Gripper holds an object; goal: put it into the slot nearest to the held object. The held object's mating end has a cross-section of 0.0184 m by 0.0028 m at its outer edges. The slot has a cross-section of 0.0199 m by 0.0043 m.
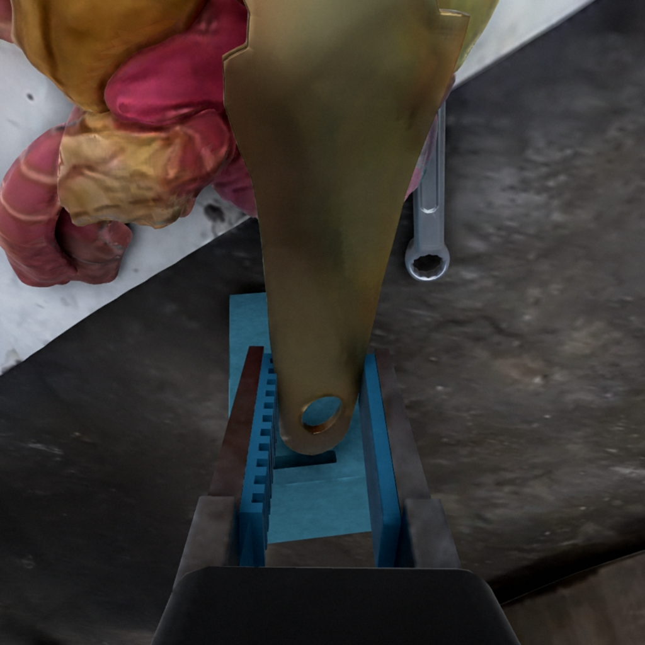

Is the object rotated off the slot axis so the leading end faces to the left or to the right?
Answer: Left
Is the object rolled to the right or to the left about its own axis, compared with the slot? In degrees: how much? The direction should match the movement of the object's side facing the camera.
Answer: Right, 1 degree
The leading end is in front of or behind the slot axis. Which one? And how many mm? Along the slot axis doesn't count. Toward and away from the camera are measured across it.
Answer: In front, 3 mm
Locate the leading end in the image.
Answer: (312, 451)
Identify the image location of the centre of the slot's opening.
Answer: (301, 459)
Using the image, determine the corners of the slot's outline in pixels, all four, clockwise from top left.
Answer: (267, 457), (334, 450), (336, 462), (267, 470)
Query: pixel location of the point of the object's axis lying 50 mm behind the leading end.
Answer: (318, 315)
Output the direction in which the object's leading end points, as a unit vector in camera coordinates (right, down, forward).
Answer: [-0.04, 0.74, 0.67]
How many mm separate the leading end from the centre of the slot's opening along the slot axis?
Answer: 8 mm
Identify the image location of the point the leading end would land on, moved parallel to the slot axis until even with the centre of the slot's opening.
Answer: (313, 467)
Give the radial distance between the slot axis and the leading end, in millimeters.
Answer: 4 mm
